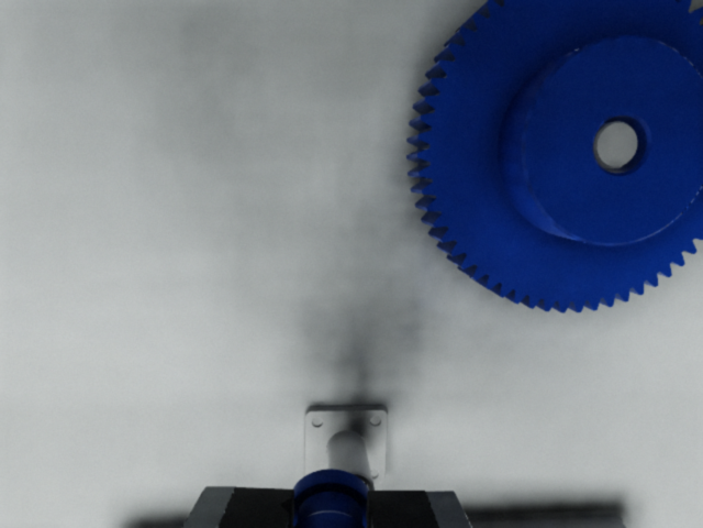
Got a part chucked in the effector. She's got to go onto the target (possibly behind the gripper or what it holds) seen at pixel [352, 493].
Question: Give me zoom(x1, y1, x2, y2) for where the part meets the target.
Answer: zoom(250, 388, 390, 528)
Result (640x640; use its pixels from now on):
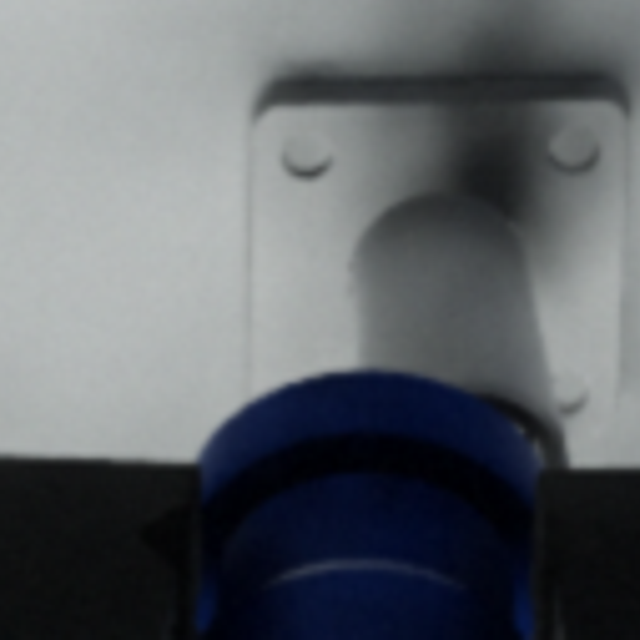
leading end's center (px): [368, 507]
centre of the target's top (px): [468, 480]
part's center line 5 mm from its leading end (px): [365, 613]
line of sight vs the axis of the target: 36°
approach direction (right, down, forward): [-0.09, -0.18, 0.98]
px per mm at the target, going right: 25.0
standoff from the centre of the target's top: 1.4 mm
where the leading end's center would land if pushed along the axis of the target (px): [367, 484]
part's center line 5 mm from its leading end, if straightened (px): [375, 594]

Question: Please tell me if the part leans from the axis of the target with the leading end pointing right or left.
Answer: right

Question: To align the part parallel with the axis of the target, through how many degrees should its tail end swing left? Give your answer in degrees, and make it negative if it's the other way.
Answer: -5

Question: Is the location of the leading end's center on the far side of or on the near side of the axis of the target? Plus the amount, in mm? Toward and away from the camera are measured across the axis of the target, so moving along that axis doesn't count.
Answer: 0.4 mm to the near side

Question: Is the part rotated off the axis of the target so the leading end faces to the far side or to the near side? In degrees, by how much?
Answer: 10° to the near side

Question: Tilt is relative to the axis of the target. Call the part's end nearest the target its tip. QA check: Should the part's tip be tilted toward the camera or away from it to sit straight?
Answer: The tip should be tilted 10° away from the camera.
